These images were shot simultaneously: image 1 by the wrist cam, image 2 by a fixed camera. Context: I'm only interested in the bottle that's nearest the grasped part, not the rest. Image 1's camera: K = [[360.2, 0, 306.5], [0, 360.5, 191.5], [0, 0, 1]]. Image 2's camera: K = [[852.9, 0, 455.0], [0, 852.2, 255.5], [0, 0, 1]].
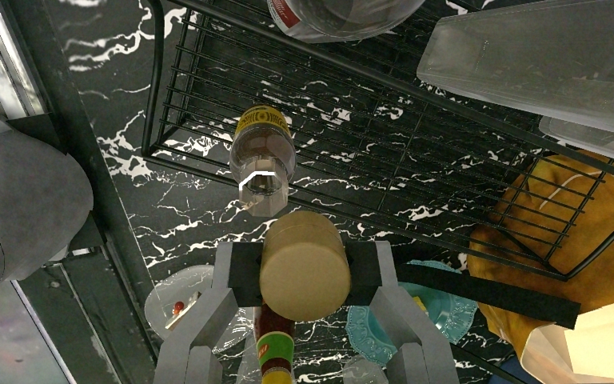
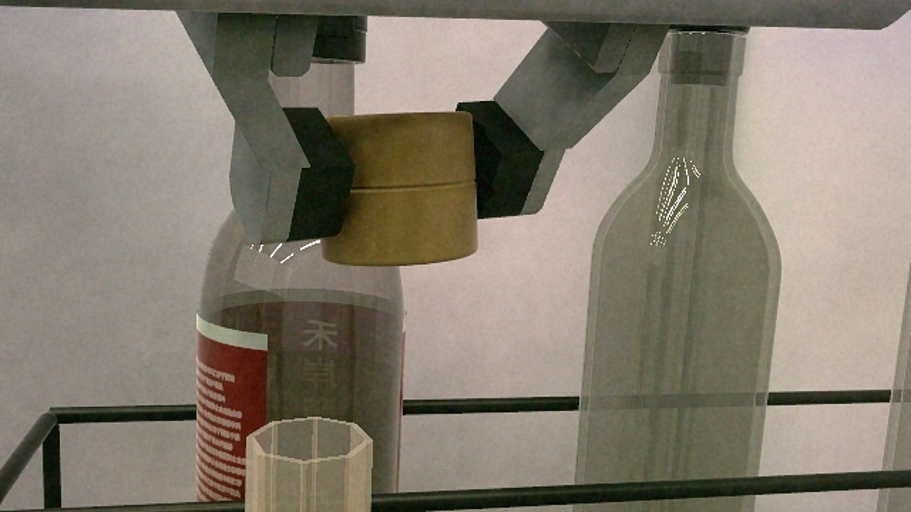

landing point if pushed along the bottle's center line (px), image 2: (392, 439)
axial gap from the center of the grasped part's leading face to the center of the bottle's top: 36.5 mm
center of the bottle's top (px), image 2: (310, 438)
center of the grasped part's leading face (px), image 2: (400, 254)
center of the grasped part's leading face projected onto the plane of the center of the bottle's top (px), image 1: (294, 206)
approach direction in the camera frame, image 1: [-0.12, -0.37, 0.92]
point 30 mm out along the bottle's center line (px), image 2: (313, 285)
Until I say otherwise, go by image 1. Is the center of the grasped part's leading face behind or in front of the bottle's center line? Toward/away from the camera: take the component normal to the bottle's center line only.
behind
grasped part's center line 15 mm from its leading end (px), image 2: (396, 174)
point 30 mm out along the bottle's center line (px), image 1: (264, 224)
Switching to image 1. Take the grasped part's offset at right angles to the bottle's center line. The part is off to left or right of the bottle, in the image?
Right
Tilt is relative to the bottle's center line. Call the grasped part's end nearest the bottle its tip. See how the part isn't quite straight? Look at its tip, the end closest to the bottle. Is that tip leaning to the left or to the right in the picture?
Right
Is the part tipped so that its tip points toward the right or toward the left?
Its tip points toward the right.
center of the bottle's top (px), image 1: (263, 194)
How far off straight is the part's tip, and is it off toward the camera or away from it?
4°, away from the camera
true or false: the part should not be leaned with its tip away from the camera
true
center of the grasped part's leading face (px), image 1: (302, 246)
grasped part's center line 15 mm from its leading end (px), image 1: (304, 266)
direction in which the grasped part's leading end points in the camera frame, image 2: [0.04, 0.99, 0.15]
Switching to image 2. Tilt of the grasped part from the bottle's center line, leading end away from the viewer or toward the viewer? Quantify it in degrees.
1 deg toward
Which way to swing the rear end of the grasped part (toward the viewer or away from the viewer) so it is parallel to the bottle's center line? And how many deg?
1 deg toward
